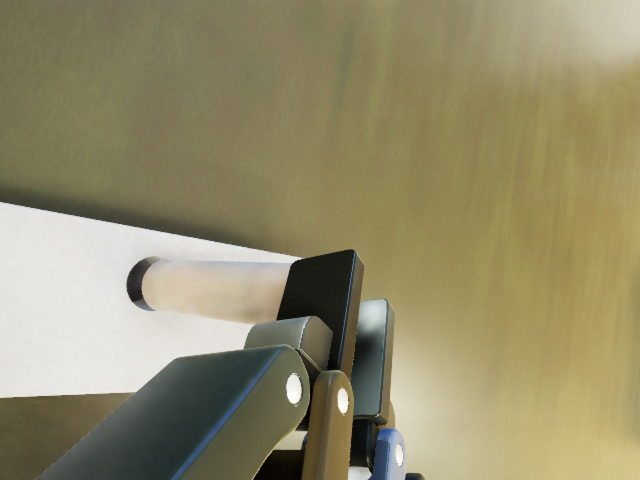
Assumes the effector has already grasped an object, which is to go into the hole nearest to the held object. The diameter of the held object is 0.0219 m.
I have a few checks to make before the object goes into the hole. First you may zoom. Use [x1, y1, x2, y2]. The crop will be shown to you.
[70, 210, 280, 420]
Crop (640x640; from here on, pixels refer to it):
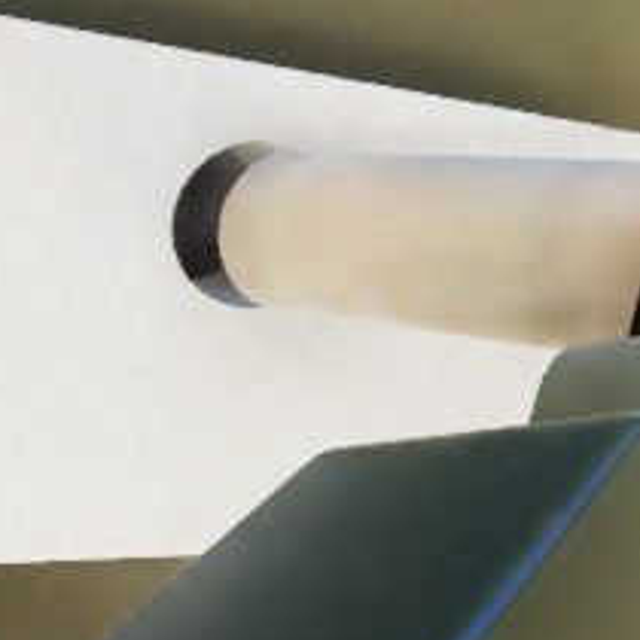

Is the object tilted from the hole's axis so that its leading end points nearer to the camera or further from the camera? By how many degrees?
nearer, 13°

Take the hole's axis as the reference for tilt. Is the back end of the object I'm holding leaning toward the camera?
No.

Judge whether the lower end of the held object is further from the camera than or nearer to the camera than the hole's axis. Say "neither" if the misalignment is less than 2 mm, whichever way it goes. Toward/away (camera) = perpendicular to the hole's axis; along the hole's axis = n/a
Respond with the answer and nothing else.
further

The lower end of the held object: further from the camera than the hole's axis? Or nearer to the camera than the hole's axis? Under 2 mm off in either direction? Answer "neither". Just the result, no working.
further
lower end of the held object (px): (289, 229)
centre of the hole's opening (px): (258, 224)
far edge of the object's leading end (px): (353, 244)
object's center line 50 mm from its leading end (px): (546, 251)
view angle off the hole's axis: 20°
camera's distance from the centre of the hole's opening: 20.4 cm
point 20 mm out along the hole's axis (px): (314, 235)
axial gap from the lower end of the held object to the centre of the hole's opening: 3.0 mm
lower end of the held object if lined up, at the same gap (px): (266, 225)
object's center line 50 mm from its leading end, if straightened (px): (458, 264)
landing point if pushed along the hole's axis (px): (281, 228)
